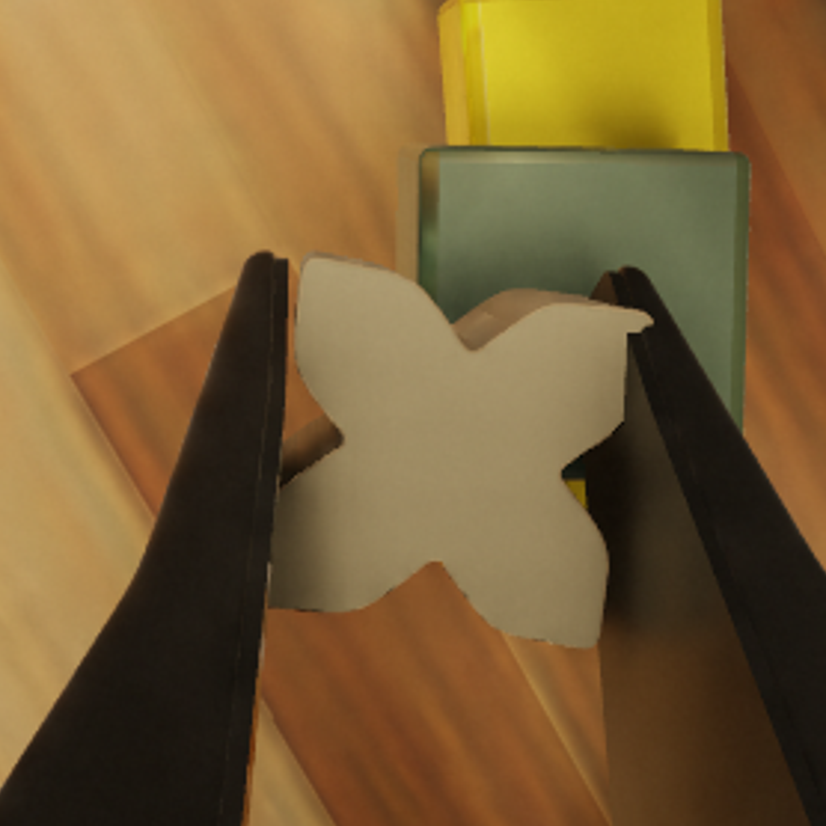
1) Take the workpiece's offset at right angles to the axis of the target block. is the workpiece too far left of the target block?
yes

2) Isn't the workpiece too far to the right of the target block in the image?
No

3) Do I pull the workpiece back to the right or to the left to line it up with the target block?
right

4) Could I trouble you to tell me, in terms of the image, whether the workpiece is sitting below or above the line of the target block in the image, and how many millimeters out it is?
Below, 8 mm

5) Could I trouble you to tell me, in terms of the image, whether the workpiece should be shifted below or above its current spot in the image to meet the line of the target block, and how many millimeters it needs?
Above, 8 mm

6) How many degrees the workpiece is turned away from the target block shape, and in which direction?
9° clockwise

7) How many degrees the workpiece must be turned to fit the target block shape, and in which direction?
9° counterclockwise

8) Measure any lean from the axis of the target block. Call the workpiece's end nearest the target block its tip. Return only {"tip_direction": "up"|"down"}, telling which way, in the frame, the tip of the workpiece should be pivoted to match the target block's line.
{"tip_direction": "up"}

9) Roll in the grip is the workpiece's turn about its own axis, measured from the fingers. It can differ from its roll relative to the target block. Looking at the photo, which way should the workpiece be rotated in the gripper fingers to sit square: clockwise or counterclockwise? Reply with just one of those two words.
counterclockwise
